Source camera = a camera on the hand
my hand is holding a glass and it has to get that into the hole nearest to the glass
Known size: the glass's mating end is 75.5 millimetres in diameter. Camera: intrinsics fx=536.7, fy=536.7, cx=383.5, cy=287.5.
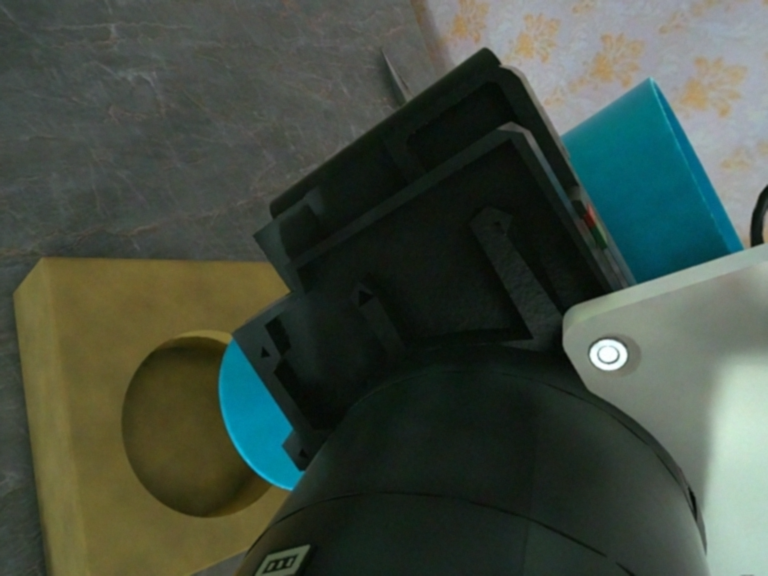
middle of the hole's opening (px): [216, 418]
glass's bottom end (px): [296, 396]
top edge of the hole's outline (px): [190, 331]
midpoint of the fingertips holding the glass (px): [535, 287]
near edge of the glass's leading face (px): [224, 423]
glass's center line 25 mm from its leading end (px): [337, 380]
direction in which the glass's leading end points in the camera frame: [-0.74, 0.37, 0.56]
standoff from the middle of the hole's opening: 28.7 mm
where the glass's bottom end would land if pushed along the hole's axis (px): [259, 409]
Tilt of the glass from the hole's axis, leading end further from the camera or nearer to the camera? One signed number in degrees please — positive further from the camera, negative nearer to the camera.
-5
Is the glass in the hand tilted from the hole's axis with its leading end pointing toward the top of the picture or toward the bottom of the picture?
down
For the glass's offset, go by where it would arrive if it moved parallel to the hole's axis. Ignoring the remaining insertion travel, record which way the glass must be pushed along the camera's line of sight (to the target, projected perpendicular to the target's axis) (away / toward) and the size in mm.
Toward, 21.3 mm
